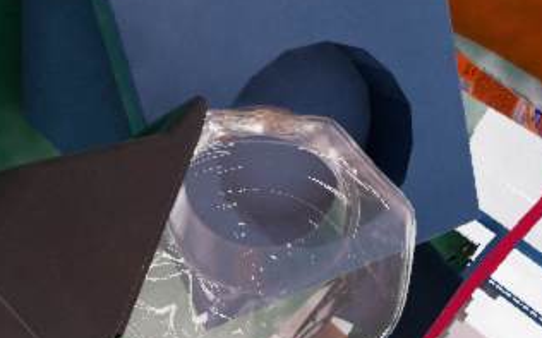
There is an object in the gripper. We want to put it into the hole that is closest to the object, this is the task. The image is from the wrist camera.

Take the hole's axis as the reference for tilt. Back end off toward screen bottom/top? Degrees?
Toward screen bottom, 8°

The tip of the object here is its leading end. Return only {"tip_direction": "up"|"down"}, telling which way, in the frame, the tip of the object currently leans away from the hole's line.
{"tip_direction": "up"}

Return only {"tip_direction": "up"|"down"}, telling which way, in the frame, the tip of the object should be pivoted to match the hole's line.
{"tip_direction": "down"}

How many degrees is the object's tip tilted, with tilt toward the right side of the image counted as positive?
20°

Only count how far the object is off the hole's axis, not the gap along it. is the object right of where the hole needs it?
no

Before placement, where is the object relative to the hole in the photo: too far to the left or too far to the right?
It's too far to the left.

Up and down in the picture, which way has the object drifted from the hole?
Down

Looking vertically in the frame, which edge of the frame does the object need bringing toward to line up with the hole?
The top edge
